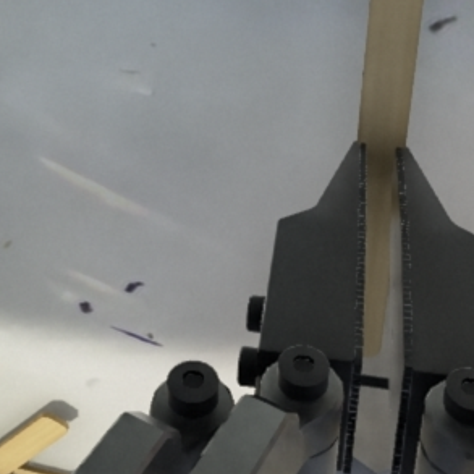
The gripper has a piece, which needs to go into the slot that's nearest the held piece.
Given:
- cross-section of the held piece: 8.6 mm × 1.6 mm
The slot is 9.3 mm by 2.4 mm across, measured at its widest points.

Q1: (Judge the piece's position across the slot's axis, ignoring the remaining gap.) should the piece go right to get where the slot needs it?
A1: yes
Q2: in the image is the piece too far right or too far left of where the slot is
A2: too far left
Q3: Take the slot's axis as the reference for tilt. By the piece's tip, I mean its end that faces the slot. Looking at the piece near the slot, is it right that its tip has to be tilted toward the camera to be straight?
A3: No
